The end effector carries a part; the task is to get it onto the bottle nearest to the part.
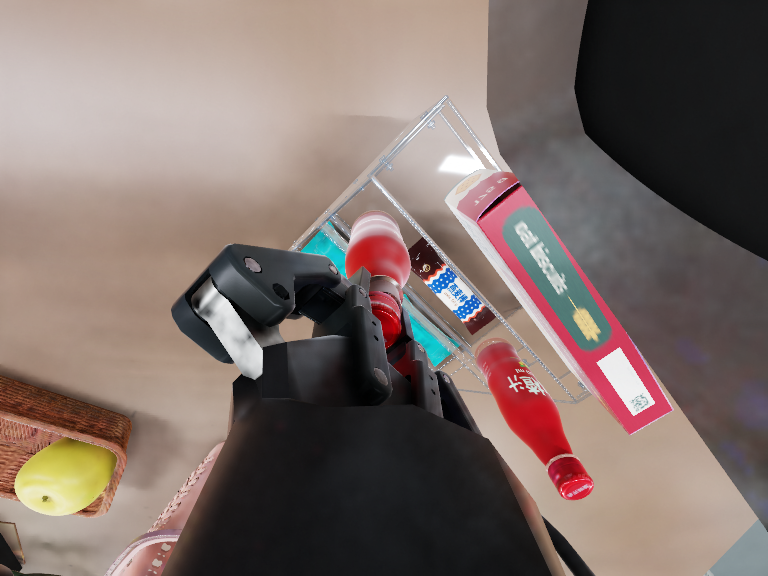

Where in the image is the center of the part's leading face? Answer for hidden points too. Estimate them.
(374, 313)

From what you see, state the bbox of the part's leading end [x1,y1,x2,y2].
[349, 290, 399, 335]

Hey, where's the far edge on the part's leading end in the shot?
(375, 335)

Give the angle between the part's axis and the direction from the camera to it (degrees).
28°

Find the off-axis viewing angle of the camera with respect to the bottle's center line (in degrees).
28°

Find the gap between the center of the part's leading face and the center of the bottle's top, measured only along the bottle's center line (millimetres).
3.2 mm

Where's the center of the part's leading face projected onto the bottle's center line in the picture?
(381, 313)

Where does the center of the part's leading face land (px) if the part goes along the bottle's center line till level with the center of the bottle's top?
(374, 310)

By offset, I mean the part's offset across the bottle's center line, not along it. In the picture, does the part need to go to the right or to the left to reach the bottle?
It needs to go to the right.
